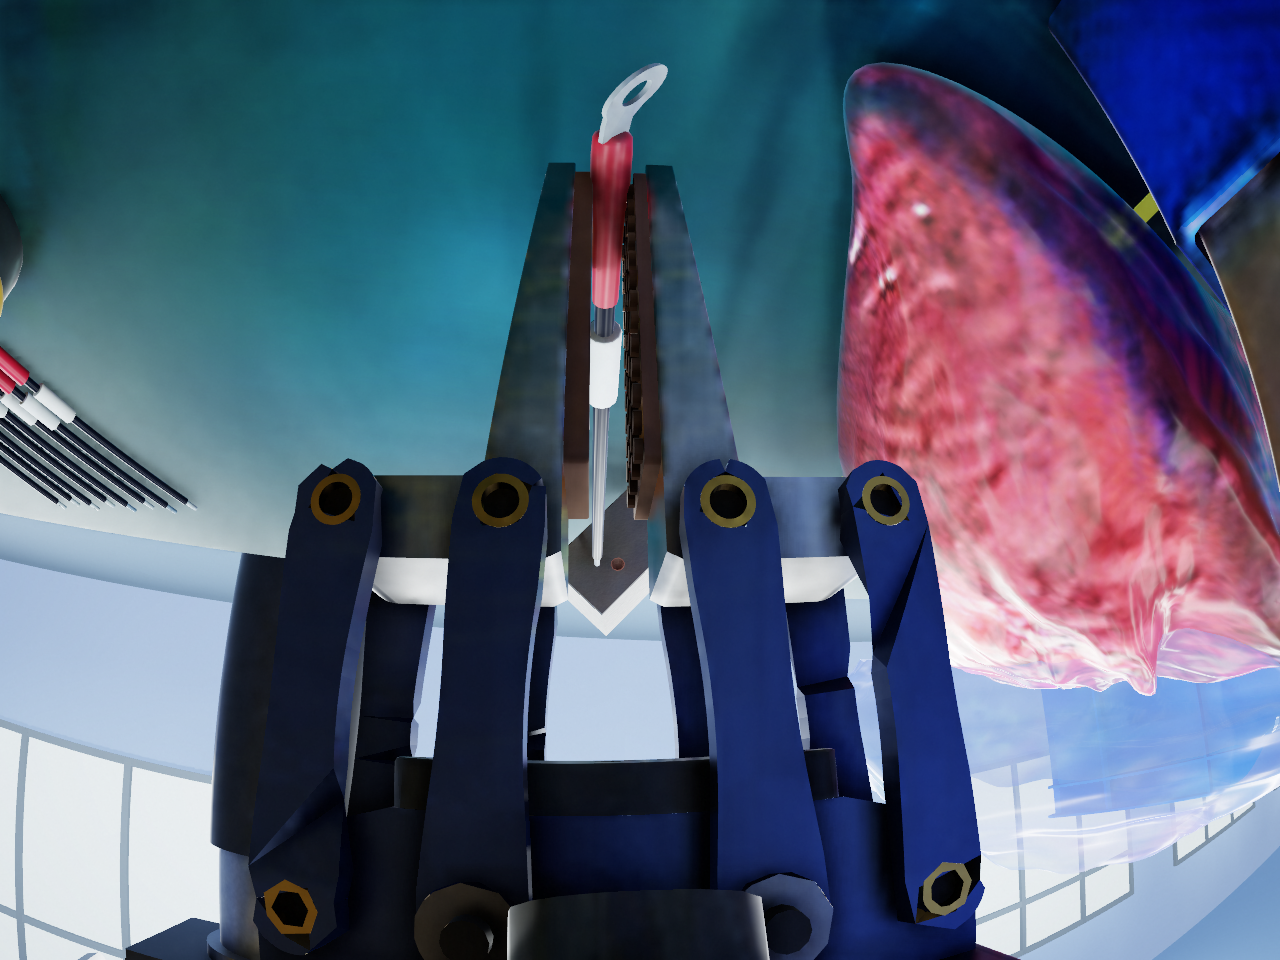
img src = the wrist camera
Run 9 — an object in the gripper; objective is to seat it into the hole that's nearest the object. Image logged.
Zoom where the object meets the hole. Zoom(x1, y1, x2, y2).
zoom(550, 510, 650, 610)
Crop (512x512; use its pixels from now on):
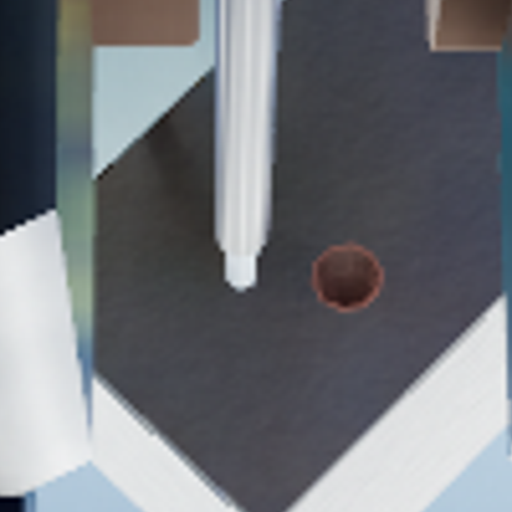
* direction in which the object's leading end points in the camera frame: [-0.07, 0.45, 0.89]

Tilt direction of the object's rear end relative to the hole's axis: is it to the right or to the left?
right
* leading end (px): (241, 274)
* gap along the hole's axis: 0.2 cm
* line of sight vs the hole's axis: 19°
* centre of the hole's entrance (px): (347, 277)
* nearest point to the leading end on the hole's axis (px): (346, 270)
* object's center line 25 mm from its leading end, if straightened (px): (220, 160)
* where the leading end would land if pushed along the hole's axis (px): (242, 281)
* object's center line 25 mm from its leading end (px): (243, 159)
